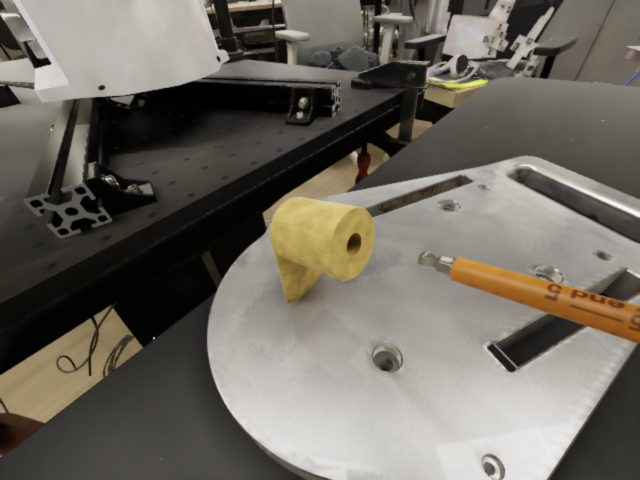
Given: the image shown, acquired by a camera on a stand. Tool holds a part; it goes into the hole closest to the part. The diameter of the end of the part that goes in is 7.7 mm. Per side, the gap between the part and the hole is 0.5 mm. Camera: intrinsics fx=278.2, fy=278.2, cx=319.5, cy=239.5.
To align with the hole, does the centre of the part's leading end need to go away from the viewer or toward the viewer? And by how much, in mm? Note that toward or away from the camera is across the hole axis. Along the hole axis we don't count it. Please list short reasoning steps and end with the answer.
Leading end at (420, 258), hole at (354, 244)
Gap along the axis ≈ 21.5 mm
Pushed straight in, it lands at (367, 244)
Its miss has a component of 13.0 px away from the viewer
Scale that way ≈ 1.44 px/mm
Offset = 13.0 / 1.44 = 9.0 mm
=> toward, 9.0 mm
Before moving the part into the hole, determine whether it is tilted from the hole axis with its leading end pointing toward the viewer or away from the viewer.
away
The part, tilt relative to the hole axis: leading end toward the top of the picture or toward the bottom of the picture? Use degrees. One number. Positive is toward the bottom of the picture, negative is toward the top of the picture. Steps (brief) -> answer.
Leading end at (420, 258)
30 mm back along its center line: (525, 290)
If it were straight, that would be at (527, 286)
The difference has a component of 3.9 px toward the bottom of the picture
At about 3.74 px/mm, that's 3.9 / 3.74 = 1.0 mm
Its tail end leans asin(1.0 / 30) = 2° that way, so its leading end points toward the top of the picture
=> -2
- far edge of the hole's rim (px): (360, 246)
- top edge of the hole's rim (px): (357, 233)
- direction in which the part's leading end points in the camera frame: [-0.66, -0.23, 0.71]
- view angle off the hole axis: 56°
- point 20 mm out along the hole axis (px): (404, 258)
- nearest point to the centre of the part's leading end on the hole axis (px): (409, 259)
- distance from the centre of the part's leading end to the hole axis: 9.2 mm
